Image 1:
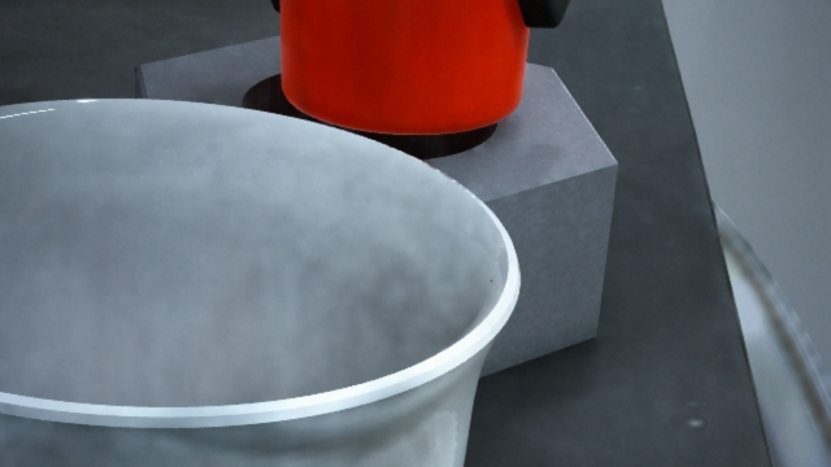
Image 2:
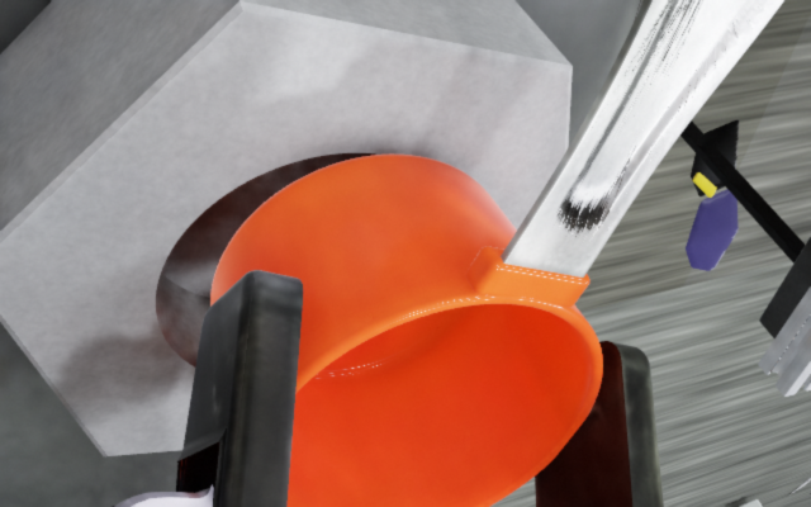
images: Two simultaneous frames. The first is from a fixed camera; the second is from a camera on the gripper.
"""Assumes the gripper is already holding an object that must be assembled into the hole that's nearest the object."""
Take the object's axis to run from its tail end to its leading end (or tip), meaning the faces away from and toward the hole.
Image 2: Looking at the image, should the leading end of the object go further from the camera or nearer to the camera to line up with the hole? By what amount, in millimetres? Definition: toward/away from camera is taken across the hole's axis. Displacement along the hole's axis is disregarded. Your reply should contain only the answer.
0.1 mm further
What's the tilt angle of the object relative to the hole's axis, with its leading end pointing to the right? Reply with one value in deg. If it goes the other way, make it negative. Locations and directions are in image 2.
0
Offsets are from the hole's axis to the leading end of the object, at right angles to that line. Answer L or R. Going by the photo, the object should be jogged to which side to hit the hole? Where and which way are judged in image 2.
L
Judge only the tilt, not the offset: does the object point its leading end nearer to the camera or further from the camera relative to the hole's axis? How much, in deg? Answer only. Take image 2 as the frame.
4° further
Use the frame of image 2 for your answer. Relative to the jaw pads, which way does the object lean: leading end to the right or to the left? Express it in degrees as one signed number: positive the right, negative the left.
-7
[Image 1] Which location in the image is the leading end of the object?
[401, 101]
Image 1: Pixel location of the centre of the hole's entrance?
[370, 110]
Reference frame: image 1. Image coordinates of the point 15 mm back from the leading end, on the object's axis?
[404, 32]
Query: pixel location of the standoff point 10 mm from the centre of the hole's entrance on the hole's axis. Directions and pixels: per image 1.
[373, 66]
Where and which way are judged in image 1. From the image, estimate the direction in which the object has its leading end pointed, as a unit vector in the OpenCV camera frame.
[-0.05, 0.93, 0.36]
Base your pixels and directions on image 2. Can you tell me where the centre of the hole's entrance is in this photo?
[318, 280]
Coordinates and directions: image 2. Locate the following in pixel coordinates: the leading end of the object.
[358, 271]
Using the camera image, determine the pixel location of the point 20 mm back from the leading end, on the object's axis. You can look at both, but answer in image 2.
[397, 357]
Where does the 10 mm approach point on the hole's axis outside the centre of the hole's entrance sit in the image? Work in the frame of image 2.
[337, 323]
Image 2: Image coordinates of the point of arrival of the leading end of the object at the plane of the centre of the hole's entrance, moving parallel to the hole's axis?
[355, 264]
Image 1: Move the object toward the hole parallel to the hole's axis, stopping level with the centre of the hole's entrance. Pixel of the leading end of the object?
[400, 109]
